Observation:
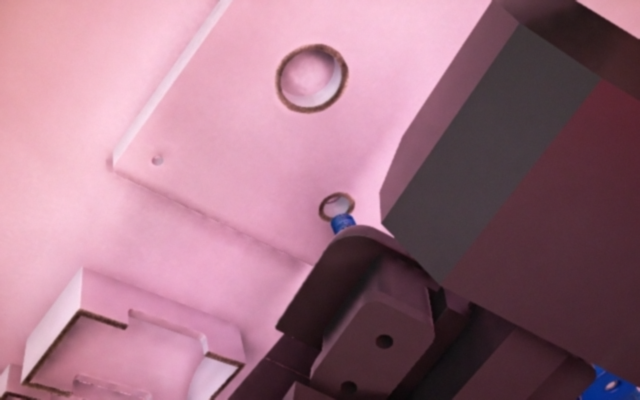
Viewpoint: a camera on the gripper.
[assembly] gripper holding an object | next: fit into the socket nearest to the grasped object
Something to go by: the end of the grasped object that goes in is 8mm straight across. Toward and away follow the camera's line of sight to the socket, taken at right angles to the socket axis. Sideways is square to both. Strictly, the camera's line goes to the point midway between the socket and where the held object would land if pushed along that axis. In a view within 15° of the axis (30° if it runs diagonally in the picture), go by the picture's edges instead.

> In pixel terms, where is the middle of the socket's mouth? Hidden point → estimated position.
(336, 207)
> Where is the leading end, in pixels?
(342, 222)
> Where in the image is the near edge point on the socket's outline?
(332, 198)
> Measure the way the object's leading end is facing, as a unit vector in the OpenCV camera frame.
[-0.24, -0.57, 0.78]
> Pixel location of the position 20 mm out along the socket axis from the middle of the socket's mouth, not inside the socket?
(353, 244)
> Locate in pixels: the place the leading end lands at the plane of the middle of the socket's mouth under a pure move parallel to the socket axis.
(339, 215)
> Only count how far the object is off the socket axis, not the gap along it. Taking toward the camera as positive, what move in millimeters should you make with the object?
3.7 mm
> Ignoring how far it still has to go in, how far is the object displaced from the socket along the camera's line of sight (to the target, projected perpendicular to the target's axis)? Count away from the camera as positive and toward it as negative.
+3.7 mm
